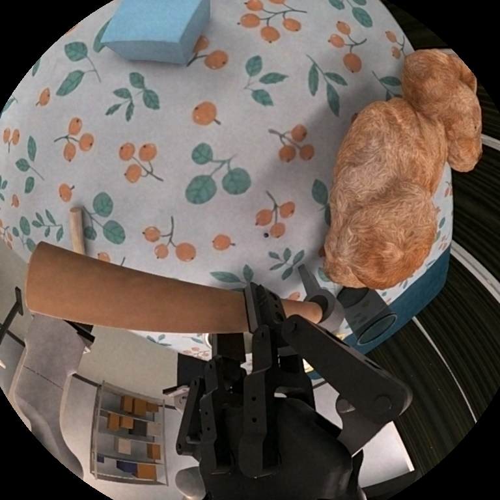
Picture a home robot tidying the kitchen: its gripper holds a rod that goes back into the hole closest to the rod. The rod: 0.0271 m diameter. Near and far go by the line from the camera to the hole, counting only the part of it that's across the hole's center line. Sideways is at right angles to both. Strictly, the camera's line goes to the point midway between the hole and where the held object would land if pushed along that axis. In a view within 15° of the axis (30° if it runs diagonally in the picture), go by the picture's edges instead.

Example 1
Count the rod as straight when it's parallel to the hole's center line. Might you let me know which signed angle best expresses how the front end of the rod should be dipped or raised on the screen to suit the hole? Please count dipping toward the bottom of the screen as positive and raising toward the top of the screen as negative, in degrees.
+13°
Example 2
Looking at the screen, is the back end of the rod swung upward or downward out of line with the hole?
downward
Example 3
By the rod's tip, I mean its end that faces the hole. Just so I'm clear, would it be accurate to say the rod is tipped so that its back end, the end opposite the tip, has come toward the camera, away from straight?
Yes
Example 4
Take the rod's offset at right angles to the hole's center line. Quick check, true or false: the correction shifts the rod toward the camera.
False
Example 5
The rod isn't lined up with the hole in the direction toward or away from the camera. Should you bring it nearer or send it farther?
Farther
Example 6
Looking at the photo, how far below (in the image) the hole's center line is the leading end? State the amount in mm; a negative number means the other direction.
11.3
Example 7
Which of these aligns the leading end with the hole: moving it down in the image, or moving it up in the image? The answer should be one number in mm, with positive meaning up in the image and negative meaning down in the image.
11.3
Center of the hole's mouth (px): [317, 306]
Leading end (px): [311, 313]
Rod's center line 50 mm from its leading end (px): [293, 313]
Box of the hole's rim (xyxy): [306, 294, 328, 317]
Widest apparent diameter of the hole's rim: 25 px
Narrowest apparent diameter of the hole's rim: 20 px
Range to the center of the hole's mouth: 25.5 cm
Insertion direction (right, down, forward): [0.65, 0.56, 0.51]
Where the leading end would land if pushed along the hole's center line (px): [315, 316]
